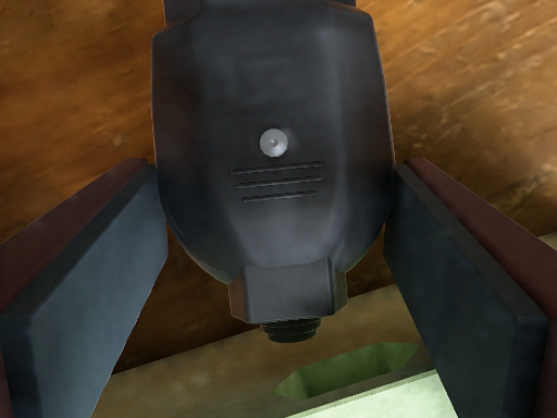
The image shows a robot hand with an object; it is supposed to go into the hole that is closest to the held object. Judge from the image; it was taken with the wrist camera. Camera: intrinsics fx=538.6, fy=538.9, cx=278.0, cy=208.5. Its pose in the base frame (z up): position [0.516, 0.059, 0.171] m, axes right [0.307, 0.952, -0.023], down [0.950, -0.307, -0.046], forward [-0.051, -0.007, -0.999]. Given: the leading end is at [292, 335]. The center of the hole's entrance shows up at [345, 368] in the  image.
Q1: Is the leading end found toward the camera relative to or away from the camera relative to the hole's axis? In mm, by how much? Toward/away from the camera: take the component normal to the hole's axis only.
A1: away, 11.2 mm

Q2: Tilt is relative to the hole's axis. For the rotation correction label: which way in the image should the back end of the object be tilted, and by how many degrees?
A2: Left, 12°

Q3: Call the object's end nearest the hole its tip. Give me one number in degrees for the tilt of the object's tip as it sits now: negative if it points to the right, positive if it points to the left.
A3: +12°

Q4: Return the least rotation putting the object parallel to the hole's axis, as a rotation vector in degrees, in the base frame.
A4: [0, -6, 12]

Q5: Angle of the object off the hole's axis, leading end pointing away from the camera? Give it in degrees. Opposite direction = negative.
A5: 6

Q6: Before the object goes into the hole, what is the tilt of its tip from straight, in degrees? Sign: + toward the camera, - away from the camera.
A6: -6°

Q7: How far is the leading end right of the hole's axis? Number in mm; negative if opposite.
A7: -7.3

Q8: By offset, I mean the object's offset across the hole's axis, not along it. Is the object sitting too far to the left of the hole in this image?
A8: Yes

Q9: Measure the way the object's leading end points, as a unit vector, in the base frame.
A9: [0.97, -0.21, -0.10]

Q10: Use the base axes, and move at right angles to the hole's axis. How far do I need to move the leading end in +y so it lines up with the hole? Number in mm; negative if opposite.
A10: 7.5

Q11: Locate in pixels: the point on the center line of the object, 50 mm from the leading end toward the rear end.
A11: [266, 74]

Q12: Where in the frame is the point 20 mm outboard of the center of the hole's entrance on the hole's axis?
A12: [308, 256]

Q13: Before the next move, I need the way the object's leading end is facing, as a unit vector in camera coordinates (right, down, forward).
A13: [0.10, 0.99, 0.05]

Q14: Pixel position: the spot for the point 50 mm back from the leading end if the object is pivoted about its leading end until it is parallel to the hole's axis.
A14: [214, 91]

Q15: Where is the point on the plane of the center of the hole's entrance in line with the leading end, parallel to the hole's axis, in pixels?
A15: [301, 365]

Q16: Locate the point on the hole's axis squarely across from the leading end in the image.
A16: [334, 334]
